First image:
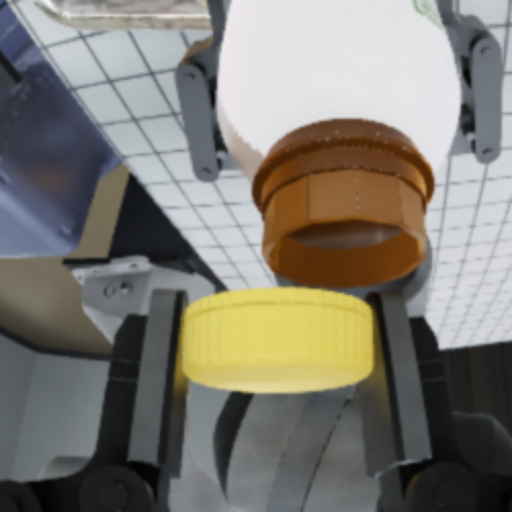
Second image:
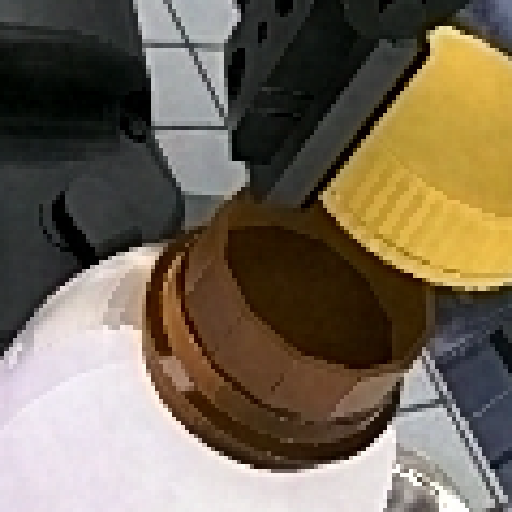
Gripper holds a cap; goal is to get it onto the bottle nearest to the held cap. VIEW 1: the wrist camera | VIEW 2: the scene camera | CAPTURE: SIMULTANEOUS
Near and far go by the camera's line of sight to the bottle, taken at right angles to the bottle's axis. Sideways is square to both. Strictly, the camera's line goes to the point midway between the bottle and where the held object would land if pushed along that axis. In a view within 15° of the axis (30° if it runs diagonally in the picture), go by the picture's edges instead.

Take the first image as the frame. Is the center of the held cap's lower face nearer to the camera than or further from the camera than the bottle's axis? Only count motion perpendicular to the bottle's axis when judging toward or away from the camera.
Further
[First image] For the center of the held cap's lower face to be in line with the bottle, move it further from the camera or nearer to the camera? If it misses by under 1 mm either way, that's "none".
Nearer
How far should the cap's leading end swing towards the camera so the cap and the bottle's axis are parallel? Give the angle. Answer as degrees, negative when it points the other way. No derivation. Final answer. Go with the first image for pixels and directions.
-2
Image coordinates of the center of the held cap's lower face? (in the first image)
[277, 318]
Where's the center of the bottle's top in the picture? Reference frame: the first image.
[345, 258]
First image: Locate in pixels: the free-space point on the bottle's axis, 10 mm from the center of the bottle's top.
[346, 304]
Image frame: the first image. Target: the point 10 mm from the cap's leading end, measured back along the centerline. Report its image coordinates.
[277, 363]
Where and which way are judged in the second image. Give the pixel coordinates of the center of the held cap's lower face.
[424, 178]
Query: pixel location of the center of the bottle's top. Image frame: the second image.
[329, 270]
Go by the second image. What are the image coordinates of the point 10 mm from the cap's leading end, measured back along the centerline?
[458, 130]
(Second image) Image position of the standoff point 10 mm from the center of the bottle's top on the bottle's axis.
[365, 225]
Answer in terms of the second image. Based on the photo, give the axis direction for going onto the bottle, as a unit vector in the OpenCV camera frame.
[-0.52, 0.63, 0.57]
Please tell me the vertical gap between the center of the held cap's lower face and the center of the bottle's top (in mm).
9.8
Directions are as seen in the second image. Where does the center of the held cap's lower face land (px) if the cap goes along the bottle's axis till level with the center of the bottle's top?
[390, 221]
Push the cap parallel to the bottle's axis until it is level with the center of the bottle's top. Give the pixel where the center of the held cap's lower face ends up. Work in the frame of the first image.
[280, 276]
